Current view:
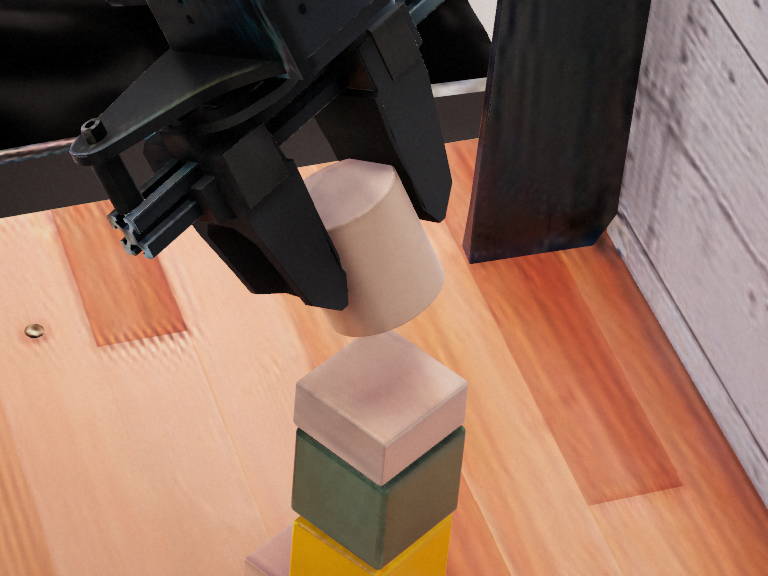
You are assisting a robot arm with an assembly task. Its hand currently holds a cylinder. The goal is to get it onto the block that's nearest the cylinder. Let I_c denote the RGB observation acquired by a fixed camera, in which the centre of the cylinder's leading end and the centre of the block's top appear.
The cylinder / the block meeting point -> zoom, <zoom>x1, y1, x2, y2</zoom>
<zoom>240, 130, 600, 490</zoom>
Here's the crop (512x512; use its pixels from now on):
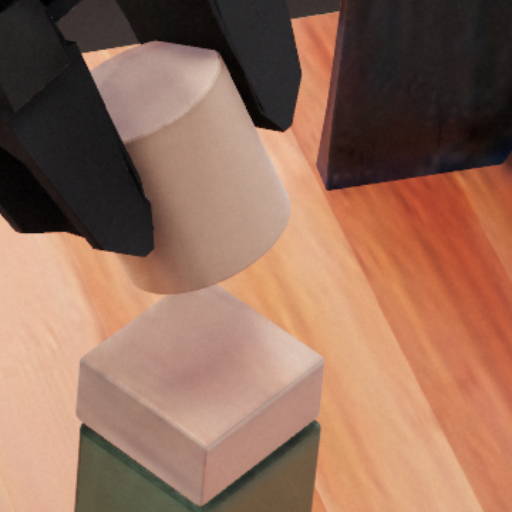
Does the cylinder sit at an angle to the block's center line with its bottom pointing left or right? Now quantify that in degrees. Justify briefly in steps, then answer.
Bottom at (208, 239)
30 mm back along its center line: (135, 90)
If it were straight, that would be at (220, 99)
The difference has a component of 86.0 px left
At about 6.4 px/mm, that's 86.0 / 6.4 = 13.4 mm
Its back end leans asin(13.4 / 30) = 27° that way, so its bottom points right
So: 27° right
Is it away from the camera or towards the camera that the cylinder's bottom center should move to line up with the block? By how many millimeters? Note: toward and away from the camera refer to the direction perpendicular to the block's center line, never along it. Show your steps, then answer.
Bottom at (208, 239), block at (202, 356)
Gap along the axis ≈ 26.6 mm
Pushed straight on, it lands at (198, 355)
Its miss has a component of 0.7 px away from the camera
Scale that way ≈ 4.29 px/mm
Offset = 0.7 / 4.29 = 0.2 mm
So: 0.2 mm towards
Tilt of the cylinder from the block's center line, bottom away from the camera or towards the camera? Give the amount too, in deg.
9° towards
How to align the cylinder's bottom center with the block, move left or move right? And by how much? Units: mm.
0.6 mm right
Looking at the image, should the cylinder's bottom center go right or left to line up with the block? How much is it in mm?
0.6 mm right
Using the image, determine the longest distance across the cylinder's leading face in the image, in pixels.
180
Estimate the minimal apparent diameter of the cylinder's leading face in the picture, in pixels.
90
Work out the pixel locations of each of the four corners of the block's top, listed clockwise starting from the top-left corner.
(76, 355), (198, 268), (328, 357), (207, 448)
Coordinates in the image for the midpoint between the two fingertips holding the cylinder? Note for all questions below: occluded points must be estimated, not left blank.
(175, 177)
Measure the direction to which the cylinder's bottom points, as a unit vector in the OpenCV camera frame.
[0.38, 0.78, 0.50]
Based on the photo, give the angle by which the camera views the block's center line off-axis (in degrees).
45
